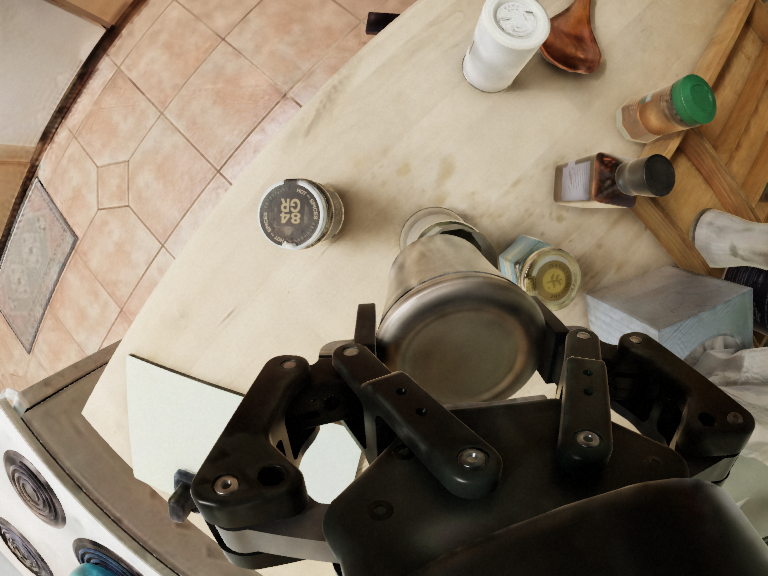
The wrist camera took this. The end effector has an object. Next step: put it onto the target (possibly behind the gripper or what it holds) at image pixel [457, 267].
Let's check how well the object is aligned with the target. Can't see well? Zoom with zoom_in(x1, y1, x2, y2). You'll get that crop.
zoom_in(310, 180, 540, 410)
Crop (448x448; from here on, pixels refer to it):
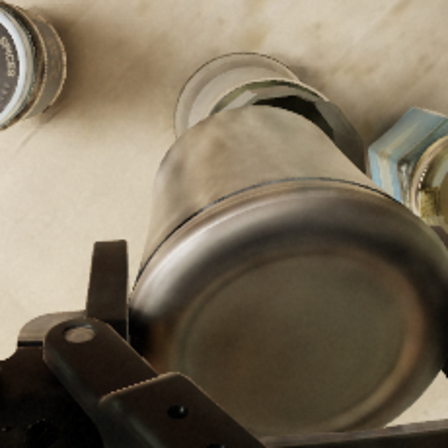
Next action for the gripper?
Tilt the object's rear end 5 degrees left and 18 degrees toward the top of the picture, pivoting on its leading end. Shift the object 10.8 mm right and 4.7 mm toward the top of the picture. Then guide it straight on.
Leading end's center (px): [249, 194]
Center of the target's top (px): [288, 170]
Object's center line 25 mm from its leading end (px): [267, 247]
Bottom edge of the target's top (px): [285, 250]
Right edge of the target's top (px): [367, 172]
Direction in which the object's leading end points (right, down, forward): [-0.04, -0.49, 0.87]
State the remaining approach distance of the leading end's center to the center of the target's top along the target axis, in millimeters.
Can't tell exactly from nearly end-on: probably 7 to 29 mm. A side view would help.
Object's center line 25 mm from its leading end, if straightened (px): [258, 213]
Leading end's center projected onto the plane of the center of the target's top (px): [246, 187]
